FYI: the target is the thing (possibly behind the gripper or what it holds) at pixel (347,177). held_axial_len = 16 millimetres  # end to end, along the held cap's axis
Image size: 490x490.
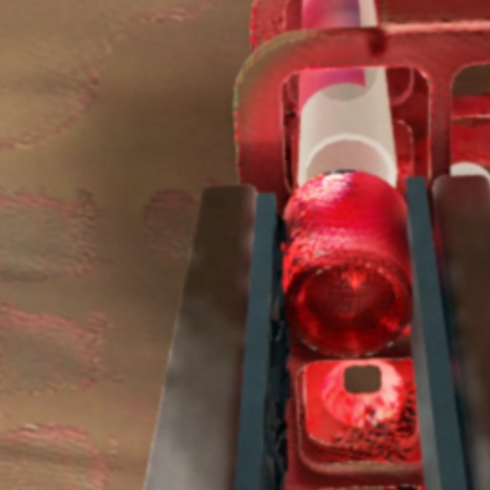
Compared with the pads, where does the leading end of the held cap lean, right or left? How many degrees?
0°
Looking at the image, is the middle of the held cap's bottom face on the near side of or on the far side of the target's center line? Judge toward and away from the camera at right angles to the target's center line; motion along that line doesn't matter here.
far side
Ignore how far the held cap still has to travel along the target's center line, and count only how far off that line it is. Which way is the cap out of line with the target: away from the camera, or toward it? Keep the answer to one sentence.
It is out of line away from the camera.
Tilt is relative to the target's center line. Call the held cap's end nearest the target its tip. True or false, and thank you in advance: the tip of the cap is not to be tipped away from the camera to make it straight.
False
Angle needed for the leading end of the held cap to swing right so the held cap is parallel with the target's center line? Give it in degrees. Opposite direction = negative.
0
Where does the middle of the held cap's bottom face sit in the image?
(346, 222)
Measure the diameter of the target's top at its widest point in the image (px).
100 px
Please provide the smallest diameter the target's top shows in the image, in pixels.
89 px
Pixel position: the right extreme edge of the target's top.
(397, 176)
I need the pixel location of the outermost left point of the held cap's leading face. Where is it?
(283, 224)
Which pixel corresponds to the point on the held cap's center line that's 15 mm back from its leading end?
(349, 299)
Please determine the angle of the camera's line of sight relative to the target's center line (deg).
26°
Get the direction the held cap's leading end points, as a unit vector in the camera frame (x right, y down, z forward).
[-0.01, -0.48, 0.88]
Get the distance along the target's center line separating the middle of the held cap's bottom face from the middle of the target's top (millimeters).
2 mm
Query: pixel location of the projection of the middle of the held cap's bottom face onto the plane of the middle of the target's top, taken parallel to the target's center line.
(346, 216)
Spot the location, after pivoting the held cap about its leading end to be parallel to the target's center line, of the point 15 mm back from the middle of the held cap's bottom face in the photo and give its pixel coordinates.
(348, 289)
